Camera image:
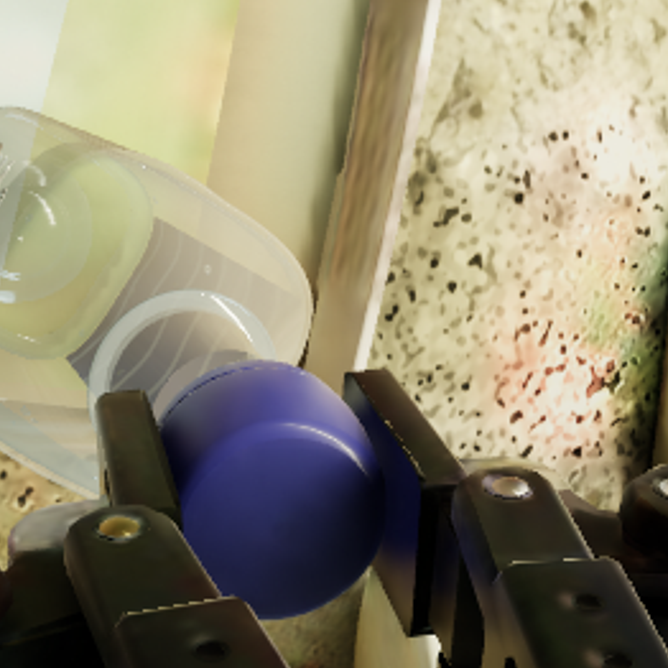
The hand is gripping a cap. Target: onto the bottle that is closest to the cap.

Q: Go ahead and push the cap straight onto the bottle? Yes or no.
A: No. Tilt the cap's back end 10° to the right and 5° toward the top of the picture, pivoting on its leading end. Move the cap 1.6 mm to the right. Then slide it straight on.
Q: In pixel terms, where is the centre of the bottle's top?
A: [221, 423]
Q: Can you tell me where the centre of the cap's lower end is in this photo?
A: [249, 454]
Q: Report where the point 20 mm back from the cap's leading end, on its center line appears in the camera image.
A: [277, 523]
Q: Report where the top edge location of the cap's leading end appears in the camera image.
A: [256, 356]
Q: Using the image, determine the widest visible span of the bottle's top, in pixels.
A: 151 px
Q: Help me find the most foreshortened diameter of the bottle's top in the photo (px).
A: 133 px
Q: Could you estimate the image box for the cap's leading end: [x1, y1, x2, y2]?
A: [145, 356, 350, 546]
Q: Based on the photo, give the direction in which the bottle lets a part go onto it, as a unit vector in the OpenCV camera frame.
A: [-0.18, -0.24, 0.95]
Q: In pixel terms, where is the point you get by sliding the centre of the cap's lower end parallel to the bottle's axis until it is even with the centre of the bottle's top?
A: [212, 417]
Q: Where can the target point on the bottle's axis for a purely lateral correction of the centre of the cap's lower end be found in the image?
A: [260, 460]
